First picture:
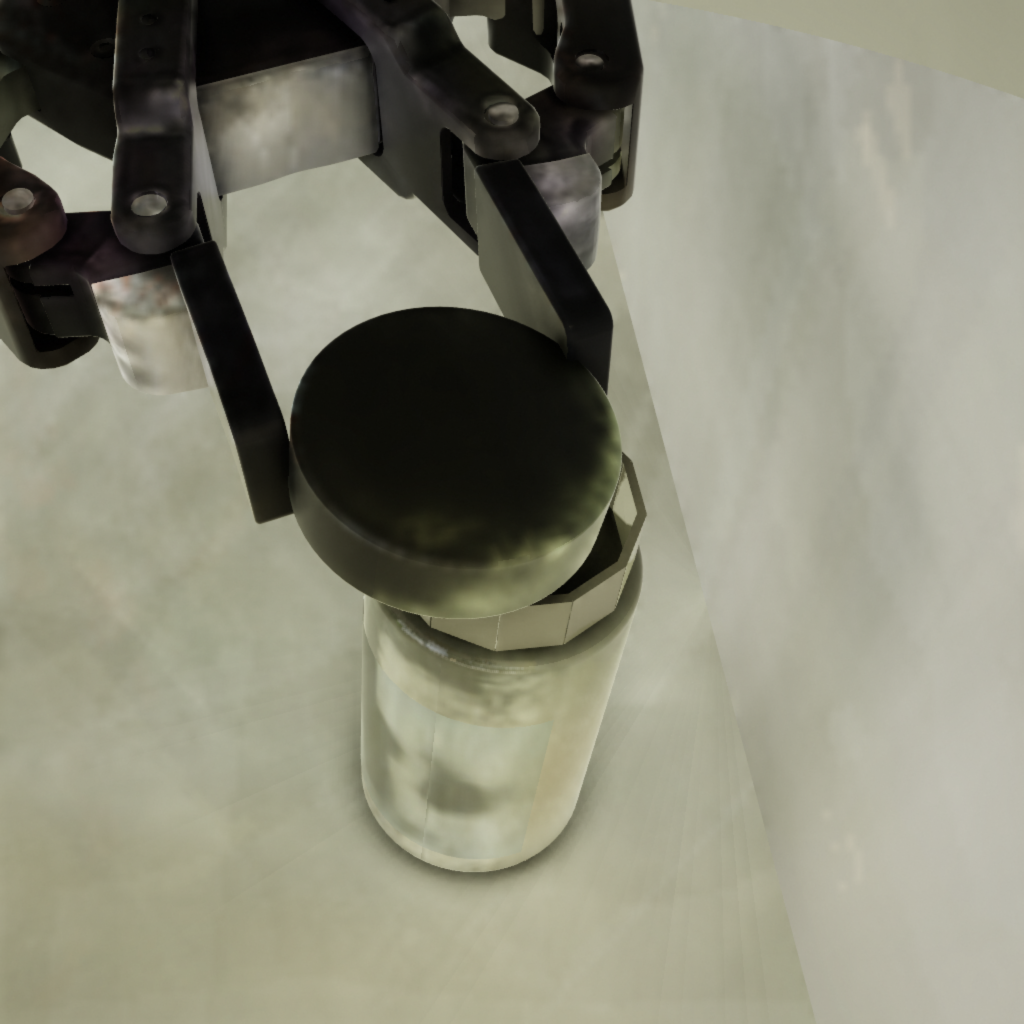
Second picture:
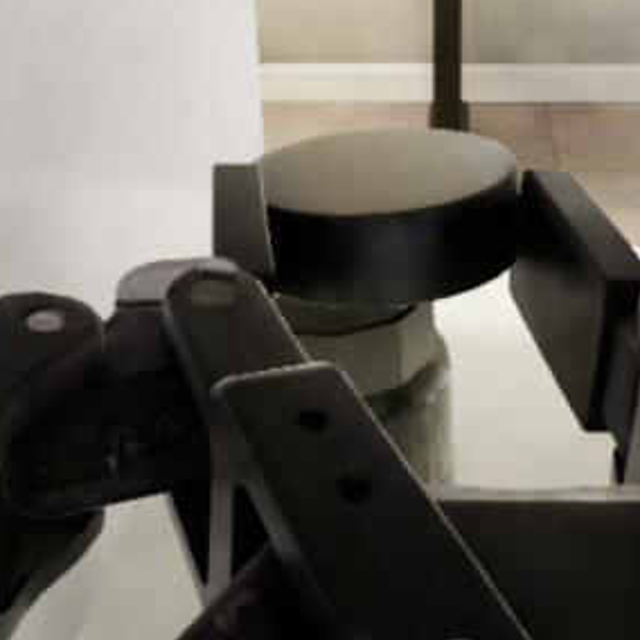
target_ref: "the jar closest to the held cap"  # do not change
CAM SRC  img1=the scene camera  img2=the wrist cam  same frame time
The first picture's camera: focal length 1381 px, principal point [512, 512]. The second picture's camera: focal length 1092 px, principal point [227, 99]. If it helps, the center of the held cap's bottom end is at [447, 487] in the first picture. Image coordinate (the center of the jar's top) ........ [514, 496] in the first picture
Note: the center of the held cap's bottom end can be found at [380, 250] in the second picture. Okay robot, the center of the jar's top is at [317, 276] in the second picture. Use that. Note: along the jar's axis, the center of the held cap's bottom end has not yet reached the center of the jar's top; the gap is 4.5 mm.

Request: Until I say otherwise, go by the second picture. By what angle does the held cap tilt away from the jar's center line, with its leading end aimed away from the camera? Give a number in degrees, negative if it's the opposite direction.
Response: -4

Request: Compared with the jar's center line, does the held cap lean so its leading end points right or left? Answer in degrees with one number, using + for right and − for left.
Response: 3

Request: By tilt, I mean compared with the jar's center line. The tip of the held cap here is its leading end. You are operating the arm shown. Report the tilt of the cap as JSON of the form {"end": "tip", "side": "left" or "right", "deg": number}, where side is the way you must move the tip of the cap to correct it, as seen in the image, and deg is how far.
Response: {"end": "tip", "side": "left", "deg": 3}

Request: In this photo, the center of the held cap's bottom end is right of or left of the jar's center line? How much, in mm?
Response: Right, 10.3 mm

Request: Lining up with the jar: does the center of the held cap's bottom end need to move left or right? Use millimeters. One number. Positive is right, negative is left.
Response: -10.3

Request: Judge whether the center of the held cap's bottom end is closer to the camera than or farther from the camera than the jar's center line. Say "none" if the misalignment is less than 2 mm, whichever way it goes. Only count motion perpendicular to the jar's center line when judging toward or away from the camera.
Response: none
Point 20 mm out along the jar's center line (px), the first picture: [528, 405]
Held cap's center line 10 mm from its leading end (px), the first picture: [456, 445]
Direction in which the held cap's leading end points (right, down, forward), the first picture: [-0.16, 0.56, 0.82]
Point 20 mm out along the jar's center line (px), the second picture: [312, 162]
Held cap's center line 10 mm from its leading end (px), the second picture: [374, 192]
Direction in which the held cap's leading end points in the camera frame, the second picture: [0.12, 0.96, 0.24]
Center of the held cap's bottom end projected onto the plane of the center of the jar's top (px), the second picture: [380, 276]
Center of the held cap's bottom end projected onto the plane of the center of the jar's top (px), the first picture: [445, 506]

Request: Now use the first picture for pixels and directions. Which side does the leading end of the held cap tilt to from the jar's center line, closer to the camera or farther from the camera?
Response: Farther

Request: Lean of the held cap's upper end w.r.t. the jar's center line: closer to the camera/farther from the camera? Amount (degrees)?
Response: Closer, 2 deg
